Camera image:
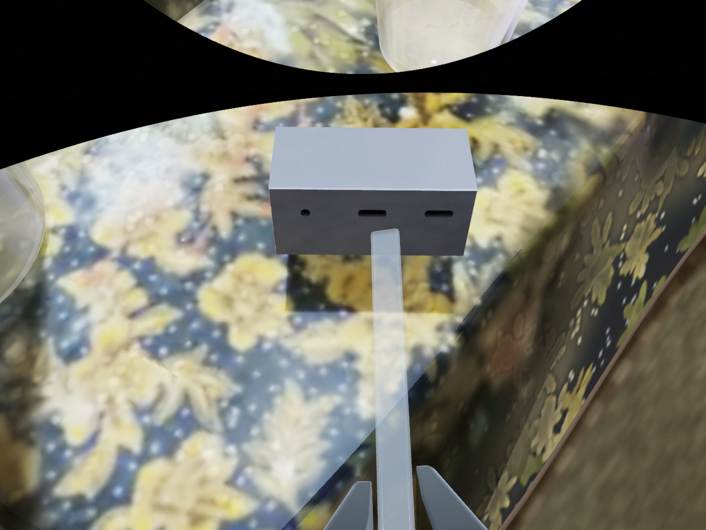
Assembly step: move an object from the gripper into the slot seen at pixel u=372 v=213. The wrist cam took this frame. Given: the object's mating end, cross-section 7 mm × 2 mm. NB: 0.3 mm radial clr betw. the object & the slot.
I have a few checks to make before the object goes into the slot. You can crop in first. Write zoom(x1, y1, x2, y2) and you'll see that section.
zoom(270, 120, 510, 360)
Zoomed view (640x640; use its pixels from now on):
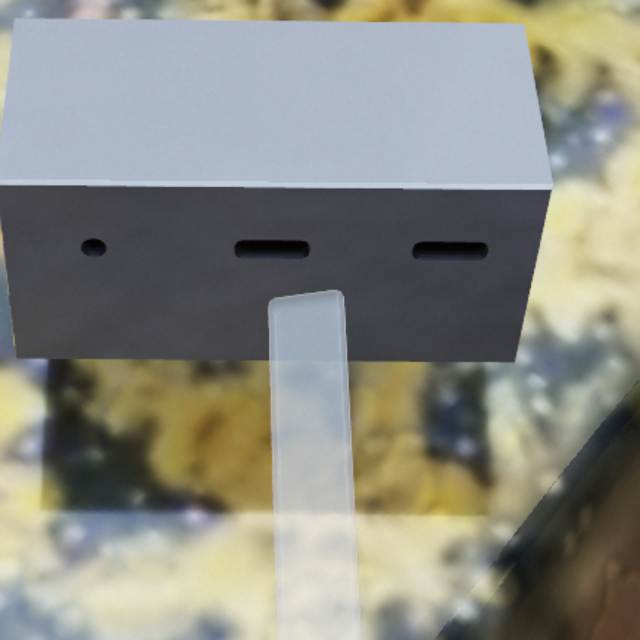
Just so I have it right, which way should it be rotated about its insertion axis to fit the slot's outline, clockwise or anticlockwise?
Clockwise
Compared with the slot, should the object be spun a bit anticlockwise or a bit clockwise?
clockwise
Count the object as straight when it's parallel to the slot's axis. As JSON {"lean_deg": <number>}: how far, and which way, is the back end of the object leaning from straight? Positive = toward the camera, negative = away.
{"lean_deg": -8}
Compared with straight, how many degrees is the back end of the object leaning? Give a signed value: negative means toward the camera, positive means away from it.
+8°
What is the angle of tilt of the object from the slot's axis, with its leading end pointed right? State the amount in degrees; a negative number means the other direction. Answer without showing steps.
0
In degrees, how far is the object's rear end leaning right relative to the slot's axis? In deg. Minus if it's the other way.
0
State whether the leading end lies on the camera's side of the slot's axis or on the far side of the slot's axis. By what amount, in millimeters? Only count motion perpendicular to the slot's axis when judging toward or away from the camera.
8 mm to the camera's side
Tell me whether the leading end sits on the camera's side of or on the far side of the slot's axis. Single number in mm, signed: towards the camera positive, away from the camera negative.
8
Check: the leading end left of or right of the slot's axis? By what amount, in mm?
3 mm right
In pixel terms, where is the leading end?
(305, 296)
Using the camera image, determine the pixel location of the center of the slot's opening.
(272, 249)
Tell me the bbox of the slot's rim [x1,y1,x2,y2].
[234, 240, 310, 258]
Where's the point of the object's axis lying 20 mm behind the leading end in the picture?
(313, 487)
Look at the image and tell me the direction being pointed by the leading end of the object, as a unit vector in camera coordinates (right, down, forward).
[-0.01, -0.85, 0.53]
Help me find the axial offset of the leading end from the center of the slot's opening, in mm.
14
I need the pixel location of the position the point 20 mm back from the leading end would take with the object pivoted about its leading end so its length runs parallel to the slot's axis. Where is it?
(313, 468)
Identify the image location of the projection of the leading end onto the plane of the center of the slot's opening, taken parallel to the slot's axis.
(301, 189)
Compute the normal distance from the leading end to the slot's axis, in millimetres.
9
